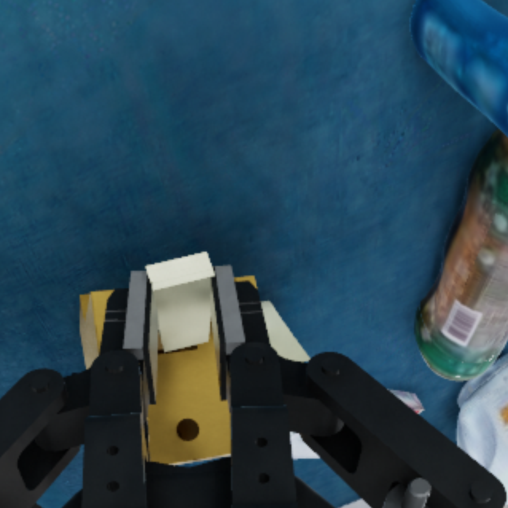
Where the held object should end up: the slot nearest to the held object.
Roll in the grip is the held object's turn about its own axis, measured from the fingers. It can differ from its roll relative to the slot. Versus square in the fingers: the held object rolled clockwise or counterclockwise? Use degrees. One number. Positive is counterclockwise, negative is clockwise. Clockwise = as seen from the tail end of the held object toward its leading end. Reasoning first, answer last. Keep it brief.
Across its leading end, its midline runs from [161, 343] to [206, 332]
Square in the fingers, that would run from [161, 339] to [206, 336]
So it's rolled about 11° counterclockwise
Answer: +11
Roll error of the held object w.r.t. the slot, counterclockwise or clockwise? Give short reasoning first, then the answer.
Across its leading end, its midline runs from [161, 343] to [206, 332]
Matched to the slot, that would run from [161, 341] to [206, 334]
So it's rolled about 4° counterclockwise
Answer: counterclockwise
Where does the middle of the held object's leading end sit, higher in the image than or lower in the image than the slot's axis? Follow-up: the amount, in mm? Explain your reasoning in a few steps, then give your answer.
Leading end at [184, 338], slot at [172, 341]
Gap along the axis ≈ 5.4 mm
Pushed straight in, it lands at [181, 341]
Its miss has a component of 0.6 px up in the image
Scale that way ≈ 2.29 px/mm
Offset = 0.6 / 2.29 = 0.3 mm
Answer: higher, 0.3 mm
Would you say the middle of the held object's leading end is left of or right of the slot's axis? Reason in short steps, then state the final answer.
Leading end at [184, 338], slot at [172, 341]
Gap along the axis ≈ 5.4 mm
Pushed straight in, it lands at [181, 341]
Its miss has a component of 8.9 px right
Scale that way ≈ 2.35 px/mm
Offset = 8.9 / 2.35 = 3.8 mm
Answer: right
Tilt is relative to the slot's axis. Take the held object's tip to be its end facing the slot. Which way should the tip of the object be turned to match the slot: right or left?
Left
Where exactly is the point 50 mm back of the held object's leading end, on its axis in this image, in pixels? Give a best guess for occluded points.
[181, 298]
